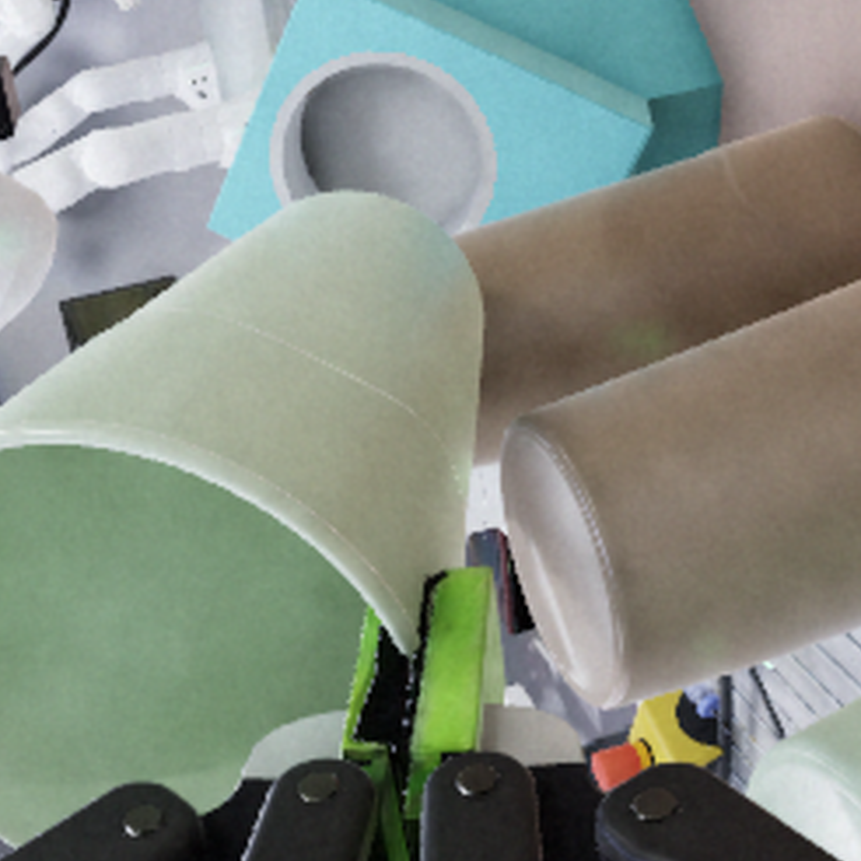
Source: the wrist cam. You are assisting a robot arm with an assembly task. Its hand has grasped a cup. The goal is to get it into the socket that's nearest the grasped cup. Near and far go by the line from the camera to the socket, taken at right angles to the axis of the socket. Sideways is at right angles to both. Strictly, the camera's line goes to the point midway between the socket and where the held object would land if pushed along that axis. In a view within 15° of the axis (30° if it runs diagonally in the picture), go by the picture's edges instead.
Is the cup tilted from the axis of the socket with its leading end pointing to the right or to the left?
right

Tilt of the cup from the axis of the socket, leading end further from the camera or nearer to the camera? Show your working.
Leading end at (355, 313)
50 mm back along its center line: (310, 392)
If it were straight, that would be at (314, 407)
The difference has a component of 10.7 px nearer to the camera
At about 3.84 px/mm, that's 10.7 / 3.84 = 2.8 mm
Its rear end leans asin(2.8 / 50) = 3° that way, so its leading end points further from the camera
=> further
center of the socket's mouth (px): (381, 163)
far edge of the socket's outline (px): (341, 248)
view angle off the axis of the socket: 20°
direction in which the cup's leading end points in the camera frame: [0.23, -0.26, 0.94]

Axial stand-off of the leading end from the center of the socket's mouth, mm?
Hard to tell from this far: about 92 to 134 mm. A closer look would help.
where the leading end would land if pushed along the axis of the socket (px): (416, 174)
